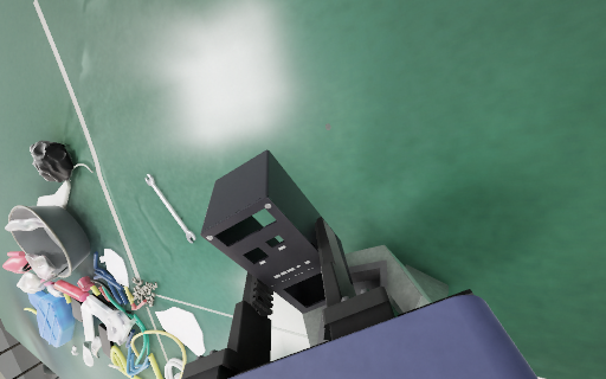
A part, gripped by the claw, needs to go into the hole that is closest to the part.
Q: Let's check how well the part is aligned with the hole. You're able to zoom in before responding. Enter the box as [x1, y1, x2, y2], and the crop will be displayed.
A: [170, 129, 420, 379]
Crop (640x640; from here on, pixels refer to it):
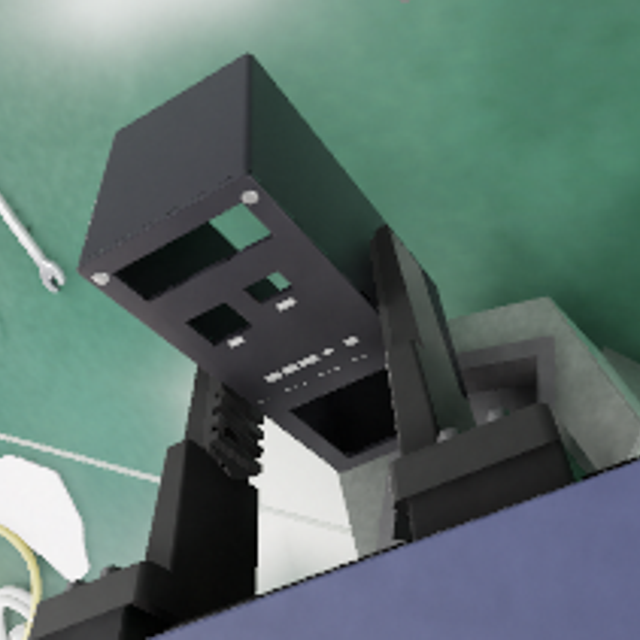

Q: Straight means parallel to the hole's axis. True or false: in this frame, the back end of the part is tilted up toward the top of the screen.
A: True

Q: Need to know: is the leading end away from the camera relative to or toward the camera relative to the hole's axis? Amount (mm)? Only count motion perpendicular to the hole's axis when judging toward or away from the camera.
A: Away, 18 mm

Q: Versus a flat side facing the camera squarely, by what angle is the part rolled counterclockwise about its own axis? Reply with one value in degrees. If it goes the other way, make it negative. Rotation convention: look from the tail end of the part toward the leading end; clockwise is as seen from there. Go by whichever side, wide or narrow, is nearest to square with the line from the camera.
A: -29.0

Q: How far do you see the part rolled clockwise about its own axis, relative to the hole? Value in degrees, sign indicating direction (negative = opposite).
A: -19.1

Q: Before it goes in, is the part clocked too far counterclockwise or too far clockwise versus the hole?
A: counterclockwise

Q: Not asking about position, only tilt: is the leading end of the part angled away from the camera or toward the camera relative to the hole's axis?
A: Away

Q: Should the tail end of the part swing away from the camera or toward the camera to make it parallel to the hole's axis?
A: Away
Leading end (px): (392, 375)
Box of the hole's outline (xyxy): [392, 355, 538, 540]
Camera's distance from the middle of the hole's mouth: 20.4 cm
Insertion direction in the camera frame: [0.63, 0.62, 0.47]
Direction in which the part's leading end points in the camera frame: [0.51, 0.65, 0.56]
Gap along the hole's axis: 19 mm
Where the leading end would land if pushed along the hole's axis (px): (431, 405)
